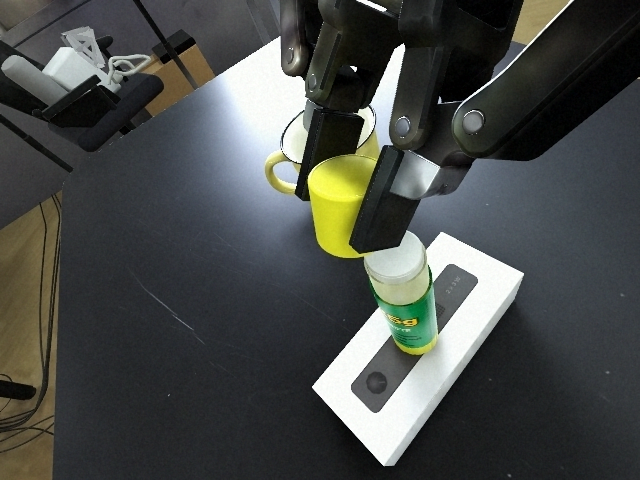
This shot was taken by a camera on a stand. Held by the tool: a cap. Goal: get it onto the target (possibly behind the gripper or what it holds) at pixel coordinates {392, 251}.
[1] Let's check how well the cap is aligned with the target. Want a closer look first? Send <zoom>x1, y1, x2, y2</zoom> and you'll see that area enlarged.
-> <zoom>230, 70, 460, 300</zoom>
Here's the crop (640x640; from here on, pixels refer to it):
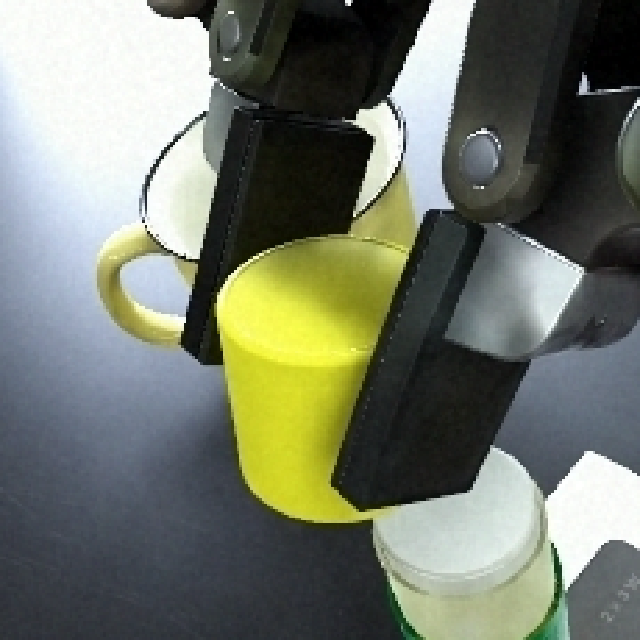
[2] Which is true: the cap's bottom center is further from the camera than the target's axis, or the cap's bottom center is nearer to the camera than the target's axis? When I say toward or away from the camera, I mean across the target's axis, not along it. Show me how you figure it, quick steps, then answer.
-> Bottom at x=338, y=451, target at x=453, y=505
Gap along the axis ≈ 9.0 mm
Pushed straight on, it lands at x=351, y=481
Its miss has a component of 55.4 px further from the camera
Scale that way ≈ 5.35 px/mm
Offset = 55.4 / 5.35 = 10.4 mm
So: further
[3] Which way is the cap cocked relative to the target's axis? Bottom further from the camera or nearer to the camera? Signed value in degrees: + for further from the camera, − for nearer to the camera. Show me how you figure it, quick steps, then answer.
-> Bottom at x=338, y=451
20 mm back along its center line: x=331, y=345
If it were straight, that would be at x=303, y=369
The difference has a component of 16.9 px further from the camera
At about 5.36 px/mm, that's 16.9 / 5.36 = 3.2 mm
Its back end leans asin(3.2 / 20) = 9° that way, so its bottom points nearer to the camera
So: -9
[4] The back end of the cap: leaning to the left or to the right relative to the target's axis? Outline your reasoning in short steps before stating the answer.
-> Bottom at x=338, y=451
20 mm back along its center line: x=331, y=345
If it were straight, that would be at x=303, y=369
The difference has a component of 33.3 px to the right
At about 7.32 px/mm, that's 33.3 / 7.32 = 4.5 mm
Its back end leans asin(4.5 / 20) = 13° that way, so its bottom points to the left
So: right
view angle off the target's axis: 32 degrees
